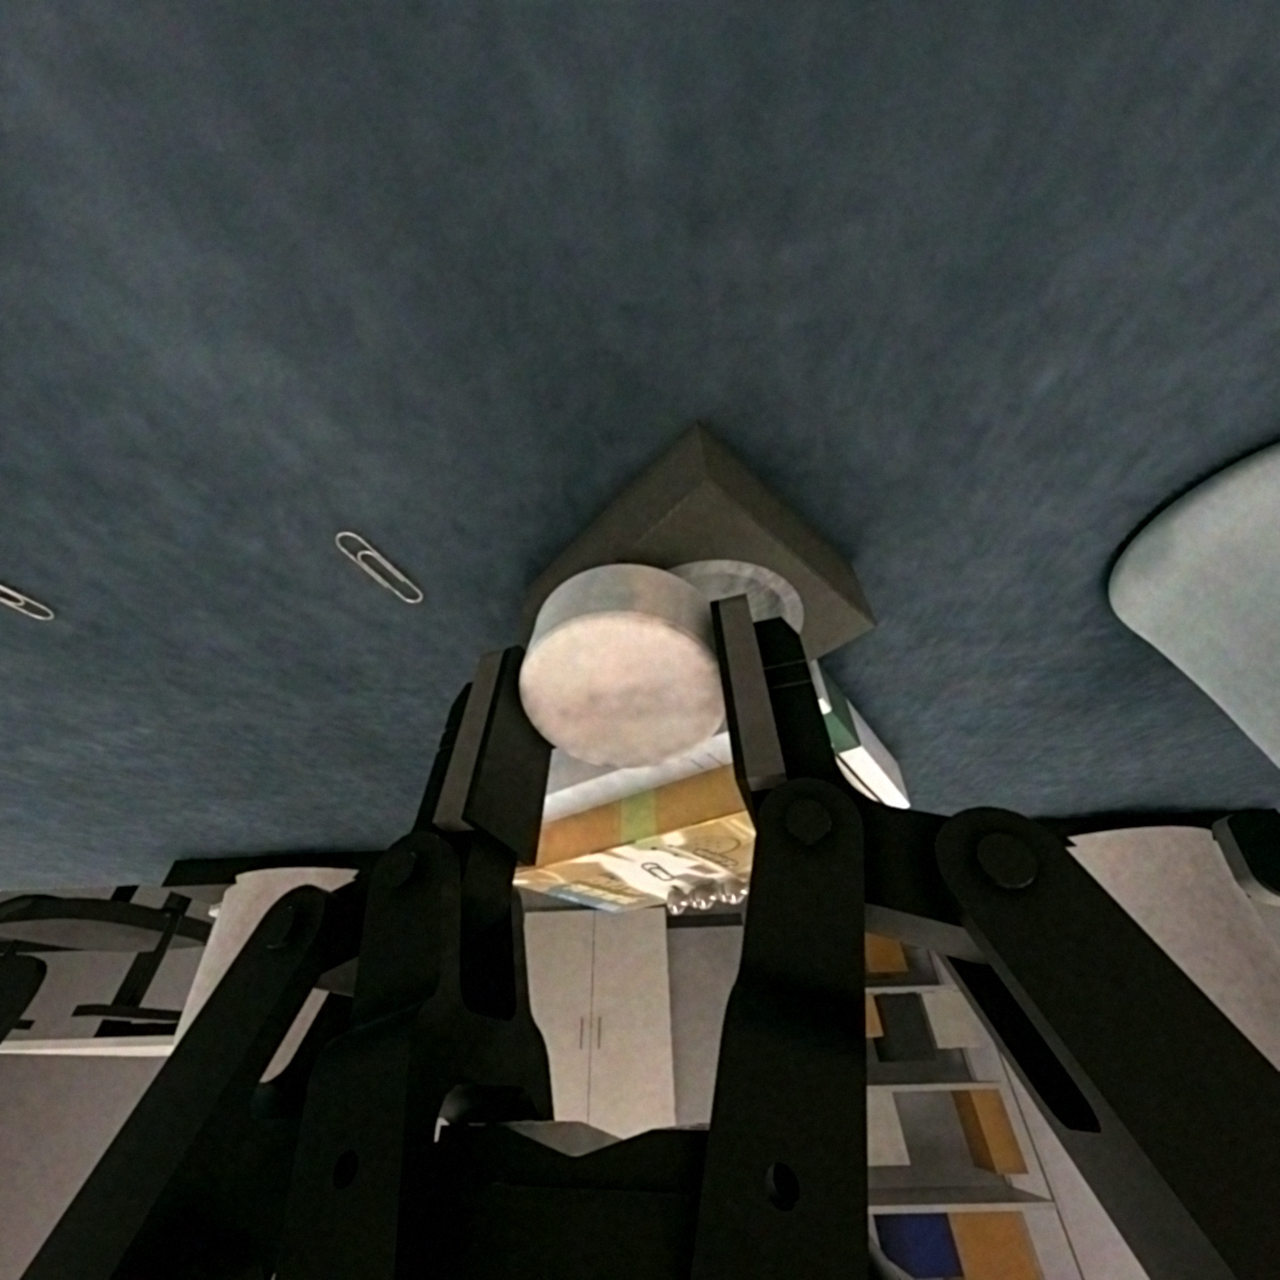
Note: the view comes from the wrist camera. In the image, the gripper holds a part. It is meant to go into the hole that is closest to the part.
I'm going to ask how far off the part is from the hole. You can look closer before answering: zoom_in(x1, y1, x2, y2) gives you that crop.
zoom_in(280, 240, 970, 930)
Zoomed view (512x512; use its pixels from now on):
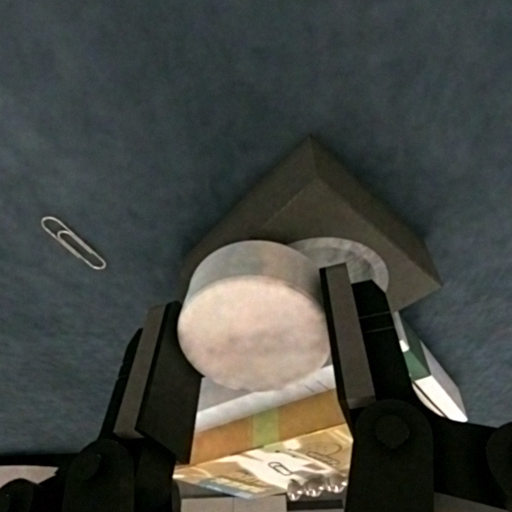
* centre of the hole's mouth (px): (316, 291)
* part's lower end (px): (259, 302)
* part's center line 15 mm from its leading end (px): (255, 337)
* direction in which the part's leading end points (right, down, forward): [0.05, -0.60, 0.80]
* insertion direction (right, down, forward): [-0.02, -0.76, 0.65]
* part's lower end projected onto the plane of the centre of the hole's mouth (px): (258, 261)
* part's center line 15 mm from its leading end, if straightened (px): (259, 346)
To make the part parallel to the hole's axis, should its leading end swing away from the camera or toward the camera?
toward
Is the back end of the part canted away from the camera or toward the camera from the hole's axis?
toward
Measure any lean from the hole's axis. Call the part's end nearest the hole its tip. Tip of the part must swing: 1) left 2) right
1
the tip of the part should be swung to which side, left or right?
left
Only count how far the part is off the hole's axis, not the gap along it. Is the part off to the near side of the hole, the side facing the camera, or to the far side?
near
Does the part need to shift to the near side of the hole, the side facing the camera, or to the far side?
far
